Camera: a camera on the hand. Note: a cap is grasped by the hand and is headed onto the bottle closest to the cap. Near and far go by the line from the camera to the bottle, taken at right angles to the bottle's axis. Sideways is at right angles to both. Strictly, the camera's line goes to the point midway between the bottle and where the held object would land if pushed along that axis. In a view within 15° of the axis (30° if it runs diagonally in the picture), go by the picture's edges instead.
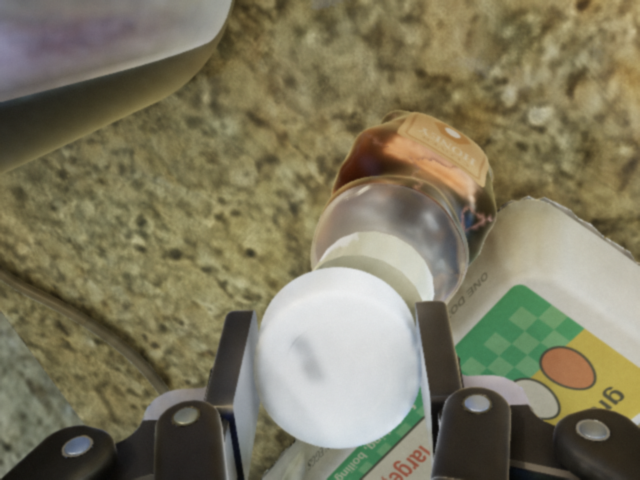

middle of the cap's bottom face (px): (337, 343)
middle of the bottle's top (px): (362, 313)
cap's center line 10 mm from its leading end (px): (337, 358)
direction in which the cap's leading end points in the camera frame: [0.04, -0.20, 0.98]
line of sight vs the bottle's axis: 33°
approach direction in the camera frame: [0.28, -0.39, 0.87]
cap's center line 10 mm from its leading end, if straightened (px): (327, 365)
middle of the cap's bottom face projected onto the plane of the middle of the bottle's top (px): (350, 317)
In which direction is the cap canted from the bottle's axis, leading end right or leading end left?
left
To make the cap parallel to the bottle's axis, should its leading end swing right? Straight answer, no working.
yes
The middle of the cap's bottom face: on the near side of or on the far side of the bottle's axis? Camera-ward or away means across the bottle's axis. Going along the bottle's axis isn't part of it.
far side
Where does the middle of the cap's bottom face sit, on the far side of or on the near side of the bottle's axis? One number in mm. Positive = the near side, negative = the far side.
-2.8
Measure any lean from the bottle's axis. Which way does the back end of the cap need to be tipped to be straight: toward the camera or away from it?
The back end needs to be tipped away from the camera.
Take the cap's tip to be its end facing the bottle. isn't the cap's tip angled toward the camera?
no
